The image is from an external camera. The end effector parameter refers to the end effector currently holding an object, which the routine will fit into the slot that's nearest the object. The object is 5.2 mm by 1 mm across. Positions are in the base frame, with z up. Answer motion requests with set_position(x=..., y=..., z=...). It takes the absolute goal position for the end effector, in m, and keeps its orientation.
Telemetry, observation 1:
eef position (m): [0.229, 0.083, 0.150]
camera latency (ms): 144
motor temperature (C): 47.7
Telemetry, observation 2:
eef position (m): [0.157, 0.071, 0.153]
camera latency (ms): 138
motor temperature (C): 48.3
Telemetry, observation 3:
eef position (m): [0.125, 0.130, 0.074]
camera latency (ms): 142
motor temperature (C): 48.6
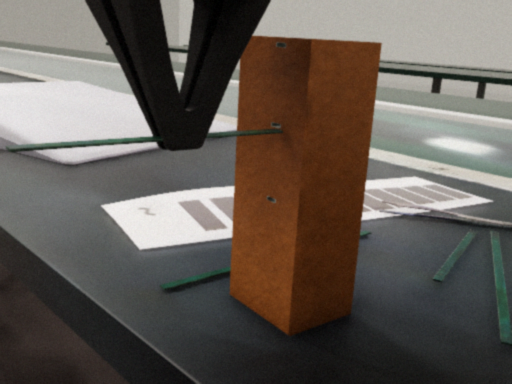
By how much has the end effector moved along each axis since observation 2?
[-0.032, 0.059, -0.079]

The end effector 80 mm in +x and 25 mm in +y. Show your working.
Now at [0.125, 0.130, 0.074]
Move by [0.080, 0.025, 0.000]
x: 0.125 + 0.080 = 0.205
y: 0.130 + 0.025 = 0.155
z: 0.074 + 0.000 = 0.074
So: set_position(x=0.205, y=0.155, z=0.074)

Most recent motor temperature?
48.6 C
